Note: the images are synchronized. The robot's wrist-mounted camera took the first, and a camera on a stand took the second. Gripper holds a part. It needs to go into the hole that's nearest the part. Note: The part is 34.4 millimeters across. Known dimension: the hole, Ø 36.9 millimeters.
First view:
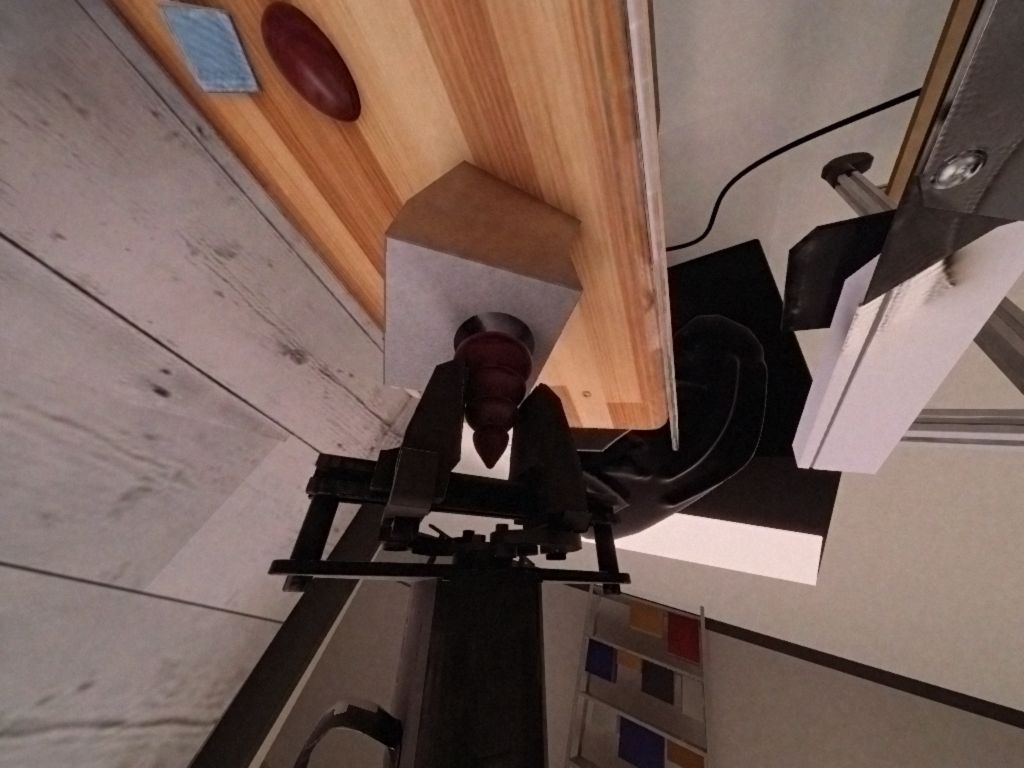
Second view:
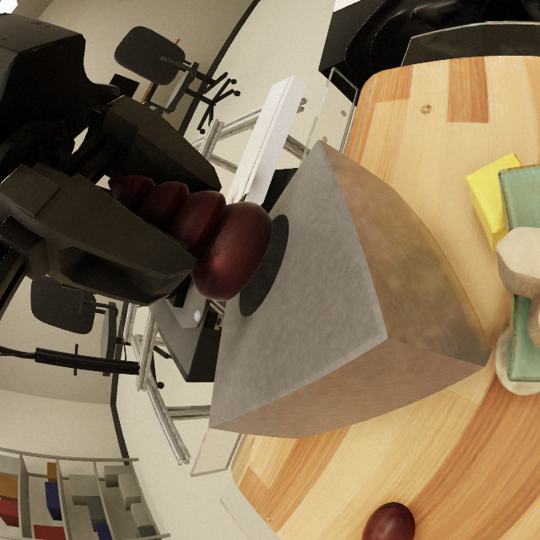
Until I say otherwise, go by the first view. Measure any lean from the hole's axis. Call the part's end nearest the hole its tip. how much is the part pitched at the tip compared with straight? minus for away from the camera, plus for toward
+9°
